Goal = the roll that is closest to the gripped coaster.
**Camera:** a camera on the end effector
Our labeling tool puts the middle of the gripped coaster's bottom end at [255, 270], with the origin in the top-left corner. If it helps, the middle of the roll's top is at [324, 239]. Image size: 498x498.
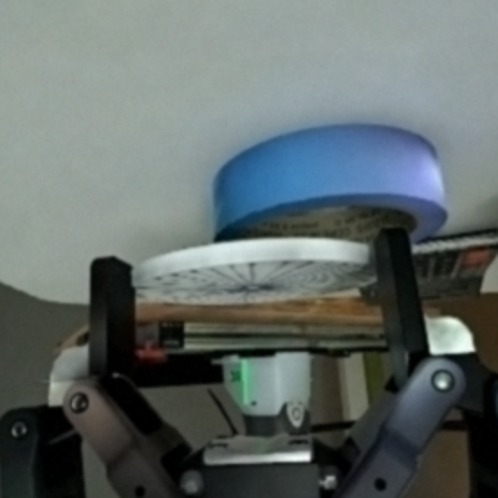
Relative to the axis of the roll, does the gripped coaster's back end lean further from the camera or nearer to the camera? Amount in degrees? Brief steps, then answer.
If it were straight, the gripped coaster would be seen about 77° from end-on
It's seen about 79° from end-on
Its back end leans 79 - 77 = 2° further from the camera, so its leading end points nearer to the camera
Answer: 2° further
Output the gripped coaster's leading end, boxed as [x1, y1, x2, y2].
[129, 235, 383, 290]
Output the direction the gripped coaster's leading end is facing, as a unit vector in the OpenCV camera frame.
[-0.06, -0.98, 0.20]
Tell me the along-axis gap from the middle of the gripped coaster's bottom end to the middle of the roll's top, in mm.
13.2
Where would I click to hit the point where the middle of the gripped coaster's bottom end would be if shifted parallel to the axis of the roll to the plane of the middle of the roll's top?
[253, 240]
